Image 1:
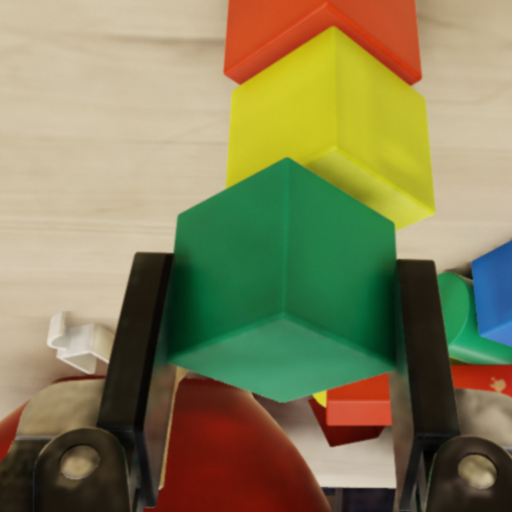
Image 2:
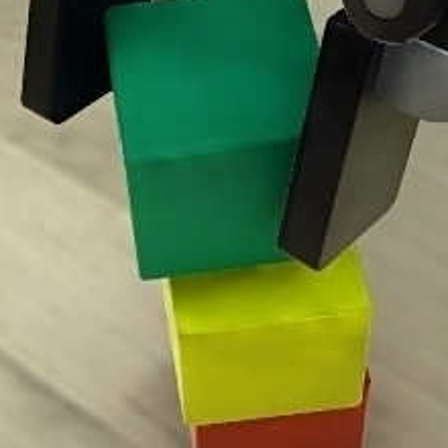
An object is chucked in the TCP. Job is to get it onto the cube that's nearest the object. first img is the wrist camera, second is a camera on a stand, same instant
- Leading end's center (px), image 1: (286, 217)
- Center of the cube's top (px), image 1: (330, 211)
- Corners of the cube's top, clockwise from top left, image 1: (221, 207), (335, 147), (438, 215), (326, 263)
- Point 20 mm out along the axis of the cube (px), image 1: (331, 306)
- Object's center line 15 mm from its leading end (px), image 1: (284, 289)
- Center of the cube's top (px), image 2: (257, 240)
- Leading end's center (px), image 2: (221, 192)
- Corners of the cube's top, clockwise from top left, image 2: (150, 175), (332, 151), (375, 310), (177, 335)
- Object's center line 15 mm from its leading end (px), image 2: (219, 130)
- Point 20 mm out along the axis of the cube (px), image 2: (258, 158)
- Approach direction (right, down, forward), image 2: [0.15, 0.60, 0.79]
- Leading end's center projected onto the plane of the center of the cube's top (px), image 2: (222, 203)
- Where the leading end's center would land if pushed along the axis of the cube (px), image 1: (286, 203)
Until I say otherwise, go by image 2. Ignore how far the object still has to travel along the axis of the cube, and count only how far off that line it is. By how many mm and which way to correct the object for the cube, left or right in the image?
5 mm right
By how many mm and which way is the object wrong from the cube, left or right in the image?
5 mm left
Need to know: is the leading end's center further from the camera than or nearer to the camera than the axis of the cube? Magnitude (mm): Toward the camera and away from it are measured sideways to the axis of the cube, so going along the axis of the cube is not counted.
Further, 7 mm
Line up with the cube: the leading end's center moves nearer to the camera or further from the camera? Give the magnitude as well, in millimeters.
Nearer, 7 mm
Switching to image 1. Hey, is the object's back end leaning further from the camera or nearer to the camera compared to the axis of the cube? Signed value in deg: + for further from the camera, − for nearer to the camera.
0
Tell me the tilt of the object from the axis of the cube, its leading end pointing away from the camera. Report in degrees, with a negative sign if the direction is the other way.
0
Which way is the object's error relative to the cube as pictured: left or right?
Left
